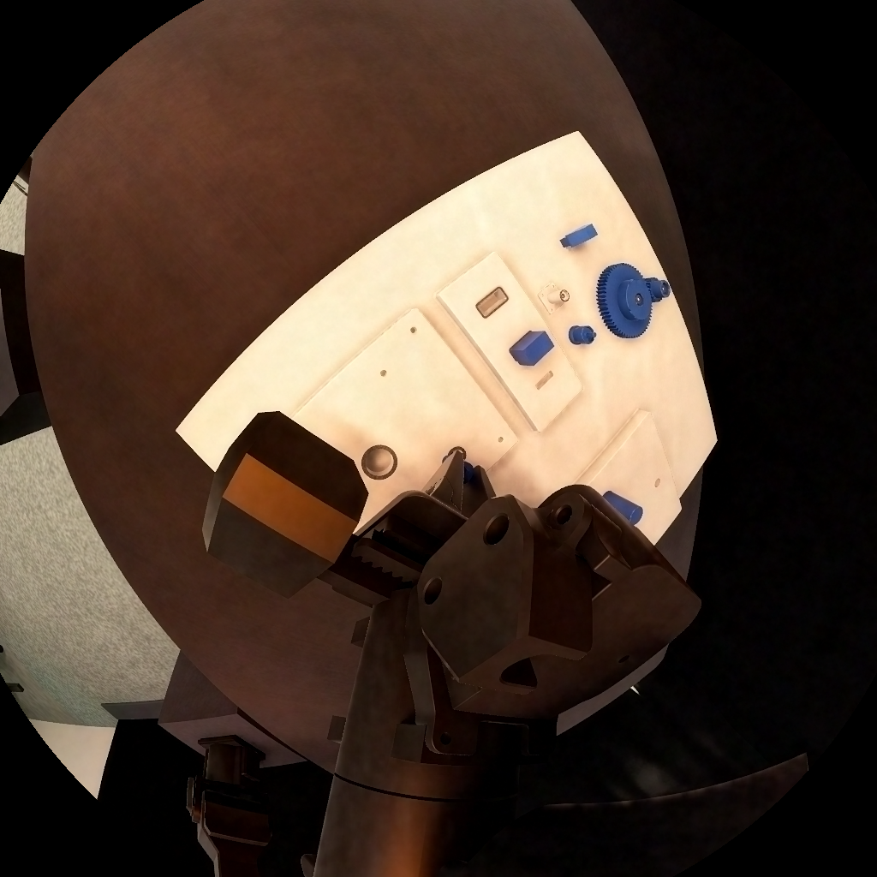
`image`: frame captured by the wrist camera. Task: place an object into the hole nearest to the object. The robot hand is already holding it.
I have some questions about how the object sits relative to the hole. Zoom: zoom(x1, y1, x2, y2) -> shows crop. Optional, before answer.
zoom(420, 410, 520, 510)
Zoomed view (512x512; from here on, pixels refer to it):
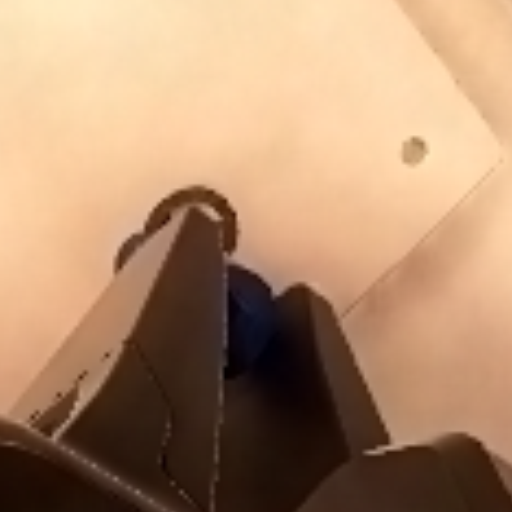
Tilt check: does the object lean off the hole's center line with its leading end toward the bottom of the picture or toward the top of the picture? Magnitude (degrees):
Hard to tell from this view: probably between 6° up and 29° down. A closer look or another angle would help.
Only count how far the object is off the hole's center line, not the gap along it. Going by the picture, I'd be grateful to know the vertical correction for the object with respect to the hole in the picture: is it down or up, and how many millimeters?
Up, 1.4 mm
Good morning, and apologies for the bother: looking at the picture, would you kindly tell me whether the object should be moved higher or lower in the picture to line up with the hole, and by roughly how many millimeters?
Higher, by 1.4 mm
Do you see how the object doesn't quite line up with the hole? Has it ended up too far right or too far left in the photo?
It's ended up too far left.
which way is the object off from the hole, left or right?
left
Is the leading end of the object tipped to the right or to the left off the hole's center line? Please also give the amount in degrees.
Unclear from this view: somewhere between 2° left and 33° right. A closer look or another angle would help.
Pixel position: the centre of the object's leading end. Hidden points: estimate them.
[145, 262]
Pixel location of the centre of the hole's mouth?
[191, 237]
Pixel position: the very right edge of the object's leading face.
[178, 259]
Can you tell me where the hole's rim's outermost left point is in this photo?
[157, 240]
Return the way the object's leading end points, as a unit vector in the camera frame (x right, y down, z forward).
[-0.26, -0.18, 0.95]
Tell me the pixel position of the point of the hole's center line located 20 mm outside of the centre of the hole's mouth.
[252, 286]
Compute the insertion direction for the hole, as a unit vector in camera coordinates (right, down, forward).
[-0.30, -0.23, 0.93]
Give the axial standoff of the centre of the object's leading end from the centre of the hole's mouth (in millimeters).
4.0 mm
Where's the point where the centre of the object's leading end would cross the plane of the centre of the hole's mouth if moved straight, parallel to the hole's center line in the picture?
[135, 253]
